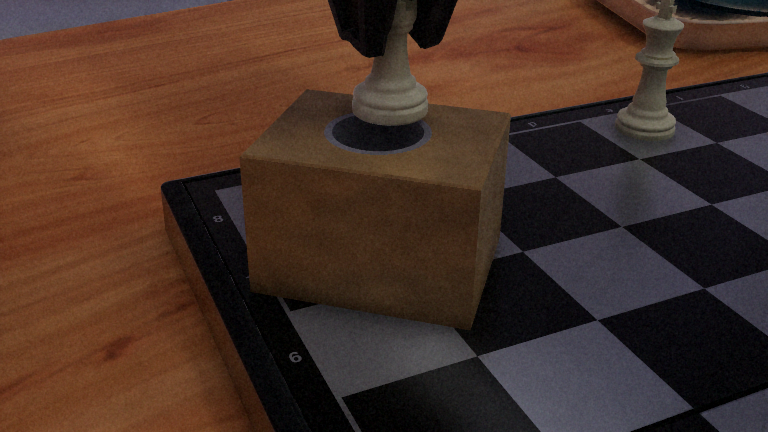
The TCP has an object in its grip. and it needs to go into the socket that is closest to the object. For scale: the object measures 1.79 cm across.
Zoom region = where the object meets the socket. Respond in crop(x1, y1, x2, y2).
crop(300, 30, 490, 220)
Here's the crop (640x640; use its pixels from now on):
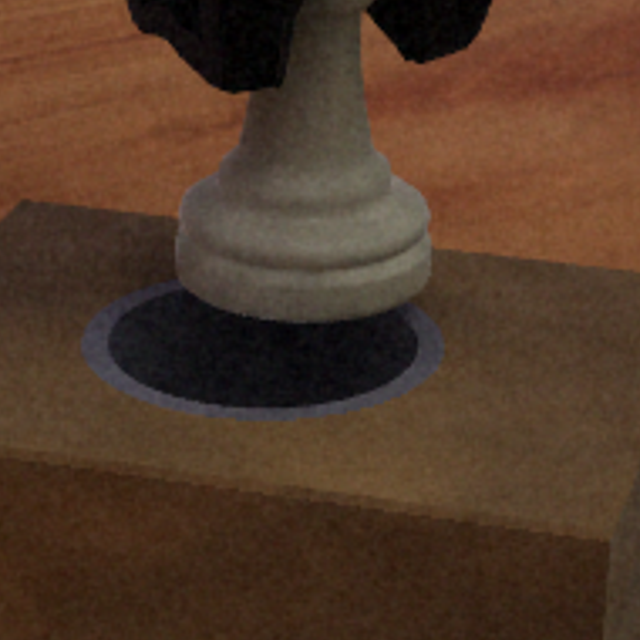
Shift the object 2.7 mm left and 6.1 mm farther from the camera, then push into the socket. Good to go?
Not yet. That move goes the wrong way. Move the object 2.7 mm left and 6.1 mm closer to the camera. Then guide it straight in.
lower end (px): (303, 273)
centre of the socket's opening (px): (262, 341)
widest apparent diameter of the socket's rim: 310 px
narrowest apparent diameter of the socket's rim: 128 px
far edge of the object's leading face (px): (302, 226)
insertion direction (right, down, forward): [-0.01, 0.87, 0.50]
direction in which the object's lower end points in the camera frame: [-0.02, 0.87, 0.49]
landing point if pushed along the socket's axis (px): (302, 306)
